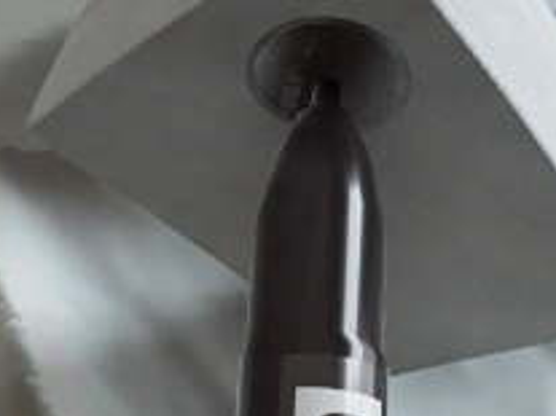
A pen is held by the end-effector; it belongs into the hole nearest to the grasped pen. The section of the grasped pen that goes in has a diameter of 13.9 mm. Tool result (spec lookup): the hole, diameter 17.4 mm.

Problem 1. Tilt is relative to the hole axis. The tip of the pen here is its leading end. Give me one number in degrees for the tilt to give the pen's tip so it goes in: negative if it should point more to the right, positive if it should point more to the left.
-6.6°
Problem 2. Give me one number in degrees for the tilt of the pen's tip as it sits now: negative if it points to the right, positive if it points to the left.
+6.6°
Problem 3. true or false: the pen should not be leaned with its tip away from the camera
false
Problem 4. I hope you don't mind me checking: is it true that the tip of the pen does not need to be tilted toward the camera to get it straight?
Yes
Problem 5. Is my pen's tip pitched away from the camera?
No.
